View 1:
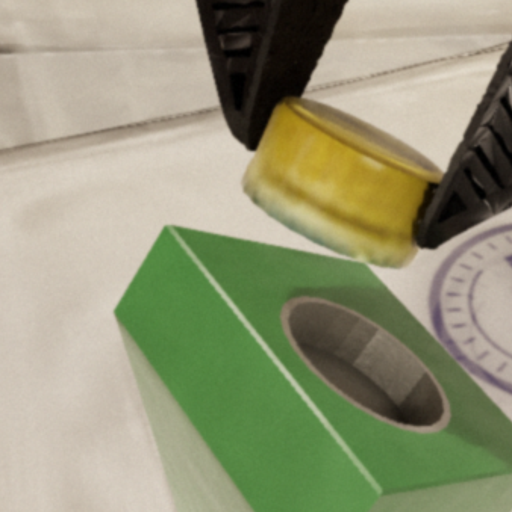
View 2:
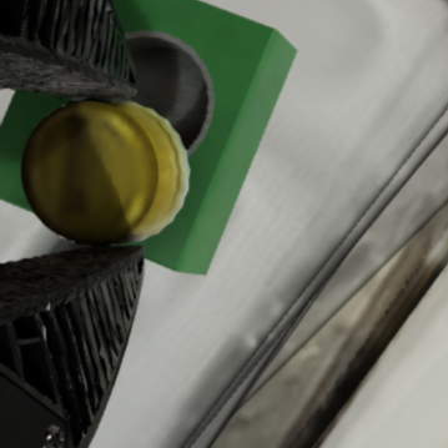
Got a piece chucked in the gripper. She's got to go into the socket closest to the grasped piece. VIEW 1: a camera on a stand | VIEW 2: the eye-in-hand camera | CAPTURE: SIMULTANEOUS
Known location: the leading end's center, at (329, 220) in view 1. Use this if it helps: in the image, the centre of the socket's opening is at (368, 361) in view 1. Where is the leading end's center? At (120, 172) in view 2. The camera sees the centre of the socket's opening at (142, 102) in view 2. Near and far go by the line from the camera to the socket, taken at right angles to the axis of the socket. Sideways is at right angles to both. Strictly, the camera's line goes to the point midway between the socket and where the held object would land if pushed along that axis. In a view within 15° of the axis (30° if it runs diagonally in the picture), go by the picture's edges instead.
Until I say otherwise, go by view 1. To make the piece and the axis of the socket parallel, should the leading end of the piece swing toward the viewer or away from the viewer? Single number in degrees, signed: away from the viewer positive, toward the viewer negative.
2
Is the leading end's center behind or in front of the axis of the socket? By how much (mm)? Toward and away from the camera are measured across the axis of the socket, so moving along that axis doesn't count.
Behind, 1 mm
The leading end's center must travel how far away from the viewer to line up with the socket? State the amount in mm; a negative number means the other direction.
-1
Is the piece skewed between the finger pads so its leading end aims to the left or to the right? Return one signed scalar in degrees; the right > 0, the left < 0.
-1
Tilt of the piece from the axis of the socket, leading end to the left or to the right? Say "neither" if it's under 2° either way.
Right
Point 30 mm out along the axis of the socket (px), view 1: (482, 209)
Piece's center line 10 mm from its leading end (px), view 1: (357, 161)
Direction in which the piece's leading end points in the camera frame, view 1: [-0.45, 0.83, 0.33]
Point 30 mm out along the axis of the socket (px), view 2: (75, 68)
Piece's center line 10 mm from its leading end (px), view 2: (98, 172)
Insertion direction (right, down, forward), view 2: [0.08, 0.08, 0.99]
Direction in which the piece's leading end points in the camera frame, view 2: [0.08, -0.07, 0.99]
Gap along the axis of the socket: 15 mm
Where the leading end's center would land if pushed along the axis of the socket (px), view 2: (150, 182)
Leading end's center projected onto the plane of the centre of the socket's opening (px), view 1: (279, 295)
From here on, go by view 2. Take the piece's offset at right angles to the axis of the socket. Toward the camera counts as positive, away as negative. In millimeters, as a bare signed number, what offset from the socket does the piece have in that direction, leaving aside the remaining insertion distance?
9
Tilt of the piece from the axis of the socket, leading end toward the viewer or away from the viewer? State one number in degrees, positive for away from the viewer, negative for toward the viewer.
4
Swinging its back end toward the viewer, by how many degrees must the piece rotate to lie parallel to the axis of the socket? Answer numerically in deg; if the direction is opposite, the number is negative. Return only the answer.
-4
